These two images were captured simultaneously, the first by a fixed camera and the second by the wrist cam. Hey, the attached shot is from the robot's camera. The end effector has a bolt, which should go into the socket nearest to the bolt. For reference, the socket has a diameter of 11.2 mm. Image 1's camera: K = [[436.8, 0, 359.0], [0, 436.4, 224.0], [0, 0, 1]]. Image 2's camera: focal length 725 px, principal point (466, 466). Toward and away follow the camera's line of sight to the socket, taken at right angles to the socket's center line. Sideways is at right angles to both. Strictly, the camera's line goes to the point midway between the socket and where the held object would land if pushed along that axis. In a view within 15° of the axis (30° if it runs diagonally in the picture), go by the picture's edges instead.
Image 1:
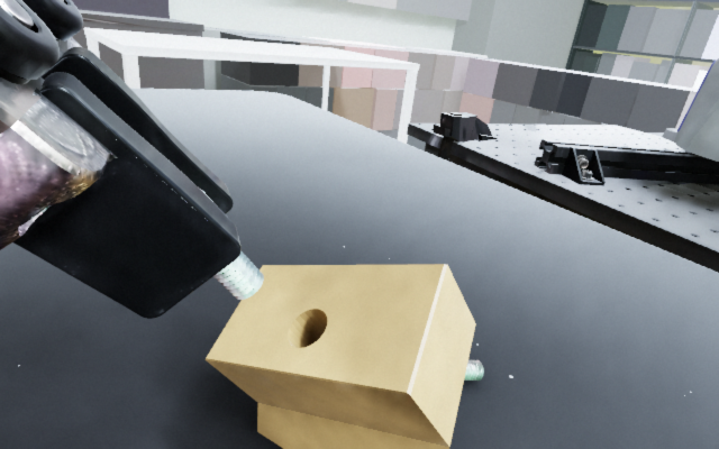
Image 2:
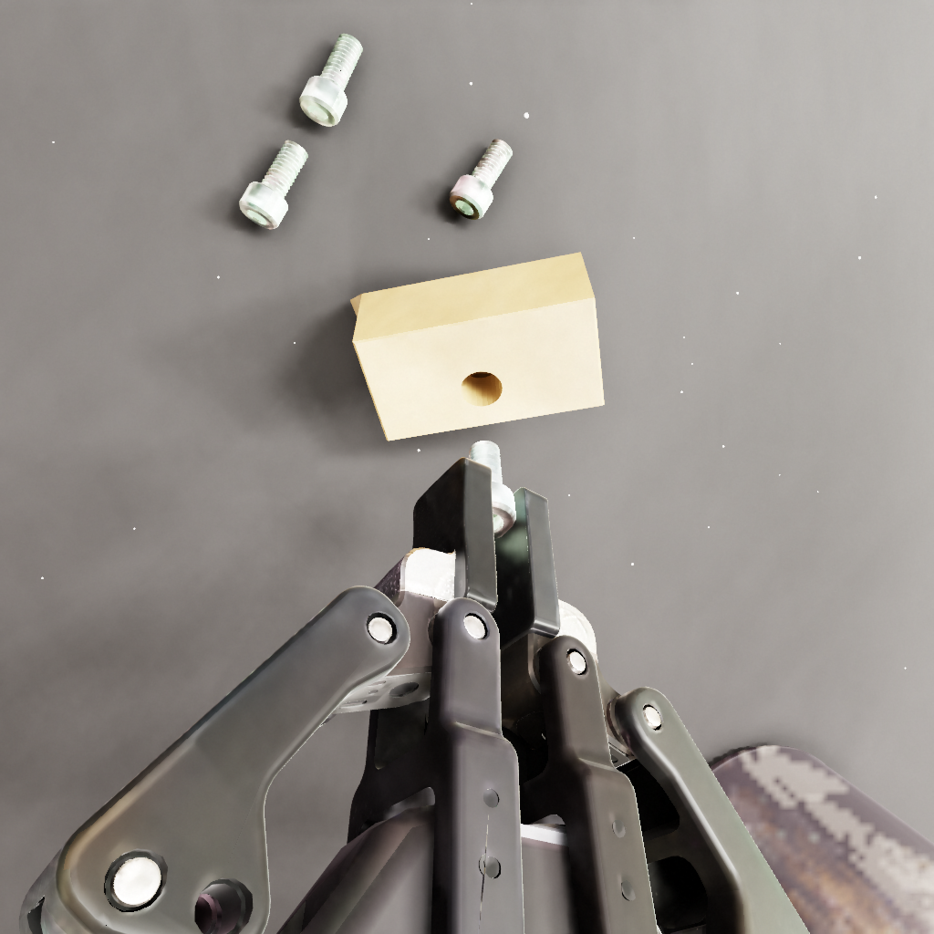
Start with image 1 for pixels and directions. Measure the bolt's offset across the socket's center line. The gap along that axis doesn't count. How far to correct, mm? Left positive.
-3.3 mm
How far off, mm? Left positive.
3.3 mm
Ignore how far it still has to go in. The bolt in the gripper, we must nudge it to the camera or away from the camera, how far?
Away from the camera, 1.2 mm.
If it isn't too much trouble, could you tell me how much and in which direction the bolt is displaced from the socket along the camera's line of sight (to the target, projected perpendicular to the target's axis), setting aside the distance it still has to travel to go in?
1.2 mm toward the camera
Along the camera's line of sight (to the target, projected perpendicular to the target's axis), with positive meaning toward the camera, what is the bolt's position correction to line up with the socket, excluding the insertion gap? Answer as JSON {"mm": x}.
{"mm": -1.2}
